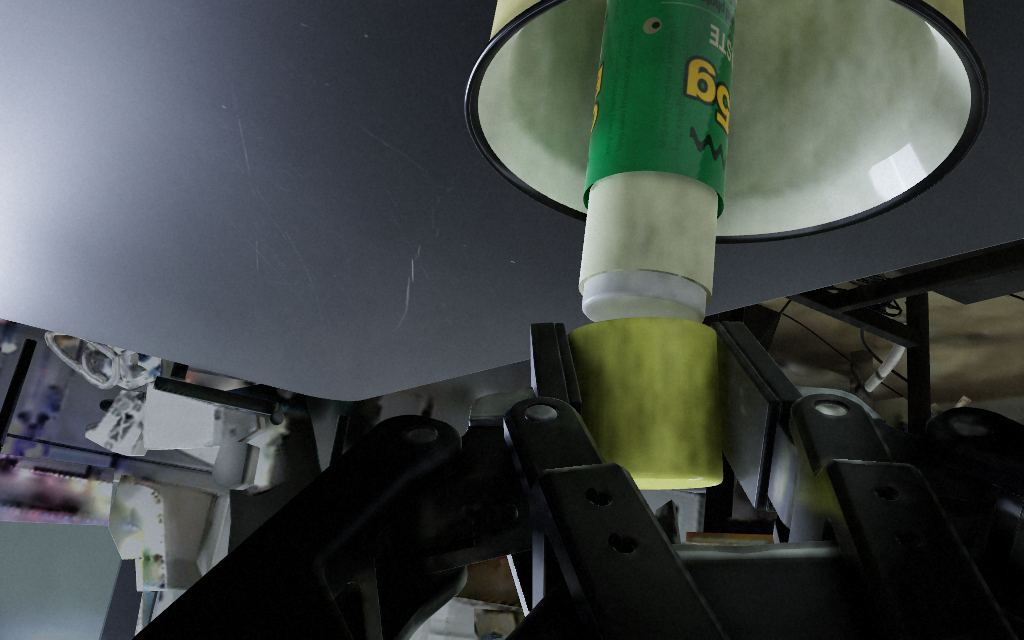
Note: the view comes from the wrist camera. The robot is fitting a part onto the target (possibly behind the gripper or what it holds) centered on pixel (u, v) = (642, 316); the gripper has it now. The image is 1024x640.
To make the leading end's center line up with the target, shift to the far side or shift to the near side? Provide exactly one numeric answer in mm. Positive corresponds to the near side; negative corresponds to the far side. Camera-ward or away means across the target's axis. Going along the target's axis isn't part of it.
2.4
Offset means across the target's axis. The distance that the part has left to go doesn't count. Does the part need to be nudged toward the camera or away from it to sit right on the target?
Toward it
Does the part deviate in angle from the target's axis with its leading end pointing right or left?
left
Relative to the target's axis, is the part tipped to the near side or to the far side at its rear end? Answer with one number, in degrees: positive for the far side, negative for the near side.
3
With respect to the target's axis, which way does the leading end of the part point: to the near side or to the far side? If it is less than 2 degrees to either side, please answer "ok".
near side
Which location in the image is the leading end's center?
(640, 336)
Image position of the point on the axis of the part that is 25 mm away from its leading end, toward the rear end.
(644, 460)
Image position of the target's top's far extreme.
(640, 335)
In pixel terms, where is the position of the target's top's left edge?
(580, 311)
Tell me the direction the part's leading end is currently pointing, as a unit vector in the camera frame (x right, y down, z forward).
[0.01, -0.96, 0.27]
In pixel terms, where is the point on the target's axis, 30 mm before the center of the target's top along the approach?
(627, 463)
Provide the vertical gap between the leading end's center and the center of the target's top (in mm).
3.5 mm
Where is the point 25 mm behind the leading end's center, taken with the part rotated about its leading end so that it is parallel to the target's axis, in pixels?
(628, 458)
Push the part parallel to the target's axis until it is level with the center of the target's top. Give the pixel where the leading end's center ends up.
(641, 320)
